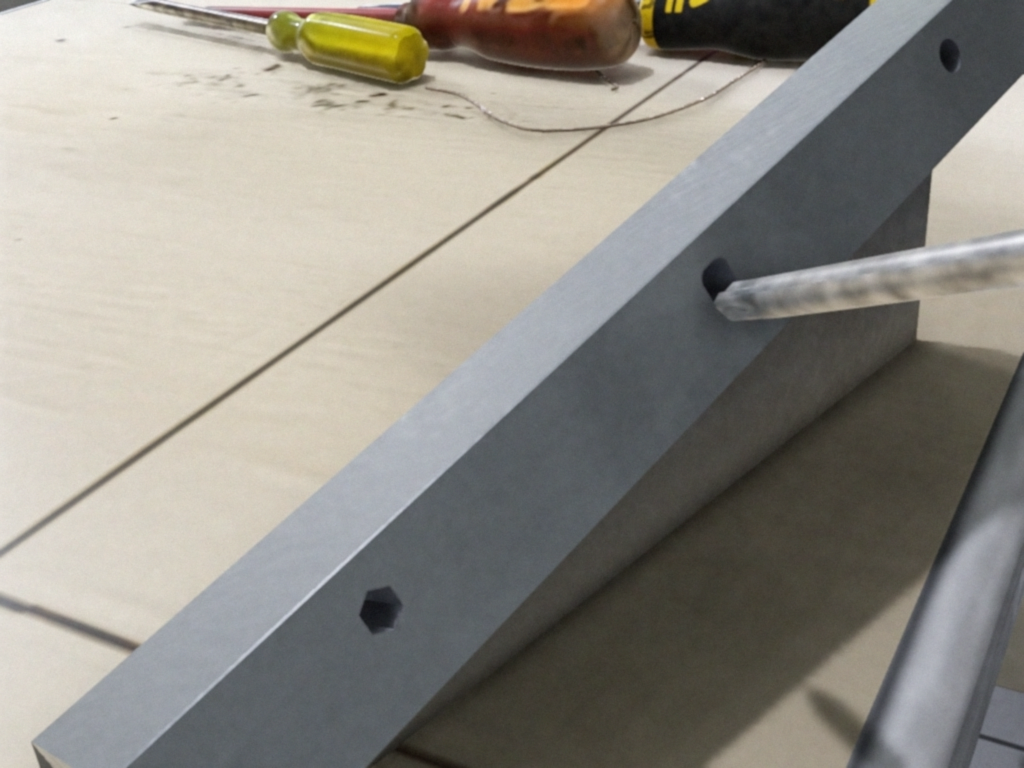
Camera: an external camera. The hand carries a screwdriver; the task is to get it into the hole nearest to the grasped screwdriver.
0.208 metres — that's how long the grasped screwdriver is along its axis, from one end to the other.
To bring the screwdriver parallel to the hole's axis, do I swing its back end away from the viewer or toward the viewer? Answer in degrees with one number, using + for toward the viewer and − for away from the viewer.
-15.2
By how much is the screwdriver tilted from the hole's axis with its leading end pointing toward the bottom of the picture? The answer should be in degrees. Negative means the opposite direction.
-0.3
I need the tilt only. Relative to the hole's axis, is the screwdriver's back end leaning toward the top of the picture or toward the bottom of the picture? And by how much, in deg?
down, 0.3 degrees
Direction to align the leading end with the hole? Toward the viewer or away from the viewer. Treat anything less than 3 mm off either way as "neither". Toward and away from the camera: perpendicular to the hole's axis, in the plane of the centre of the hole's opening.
away
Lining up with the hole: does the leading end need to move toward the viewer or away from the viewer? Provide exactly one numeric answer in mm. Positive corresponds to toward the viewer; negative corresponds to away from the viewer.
-3.9
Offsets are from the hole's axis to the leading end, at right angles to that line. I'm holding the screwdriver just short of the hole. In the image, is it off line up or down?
down
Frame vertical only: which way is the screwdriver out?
Toward the bottom
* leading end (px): (717, 303)
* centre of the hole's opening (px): (719, 280)
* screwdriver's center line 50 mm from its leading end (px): (947, 268)
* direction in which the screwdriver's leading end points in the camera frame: [-0.34, 0.02, 0.94]
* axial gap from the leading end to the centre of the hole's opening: 2.7 mm
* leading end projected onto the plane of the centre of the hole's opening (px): (704, 306)
